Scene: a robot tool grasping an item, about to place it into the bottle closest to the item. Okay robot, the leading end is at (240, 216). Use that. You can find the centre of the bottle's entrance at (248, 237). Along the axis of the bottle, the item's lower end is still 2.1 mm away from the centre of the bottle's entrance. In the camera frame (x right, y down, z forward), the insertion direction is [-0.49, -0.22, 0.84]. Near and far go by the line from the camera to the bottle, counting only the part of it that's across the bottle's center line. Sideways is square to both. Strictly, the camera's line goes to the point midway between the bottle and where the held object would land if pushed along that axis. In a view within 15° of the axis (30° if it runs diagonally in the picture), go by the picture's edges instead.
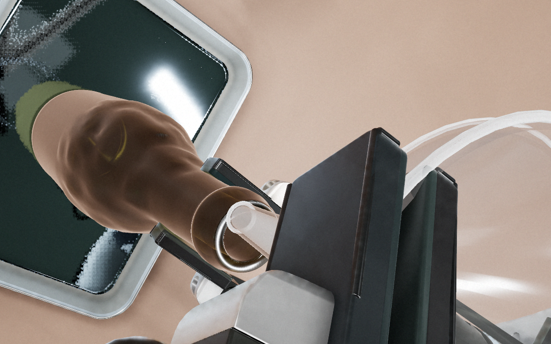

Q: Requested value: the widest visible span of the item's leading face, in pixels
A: 34 px
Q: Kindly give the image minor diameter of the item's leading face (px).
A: 29 px
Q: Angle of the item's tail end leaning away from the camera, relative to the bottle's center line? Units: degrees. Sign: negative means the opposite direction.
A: 1
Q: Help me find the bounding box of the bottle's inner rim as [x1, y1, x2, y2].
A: [223, 211, 271, 262]
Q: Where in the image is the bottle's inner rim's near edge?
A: (228, 225)
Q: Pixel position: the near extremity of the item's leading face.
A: (227, 209)
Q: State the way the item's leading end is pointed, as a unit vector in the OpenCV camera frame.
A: [-0.50, -0.23, 0.83]
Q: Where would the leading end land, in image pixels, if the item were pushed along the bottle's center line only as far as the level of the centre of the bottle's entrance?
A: (237, 215)
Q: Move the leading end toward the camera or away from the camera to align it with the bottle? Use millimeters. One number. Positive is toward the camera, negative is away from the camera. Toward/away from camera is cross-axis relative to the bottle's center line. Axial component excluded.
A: -8.8
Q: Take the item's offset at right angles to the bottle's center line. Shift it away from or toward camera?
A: Away
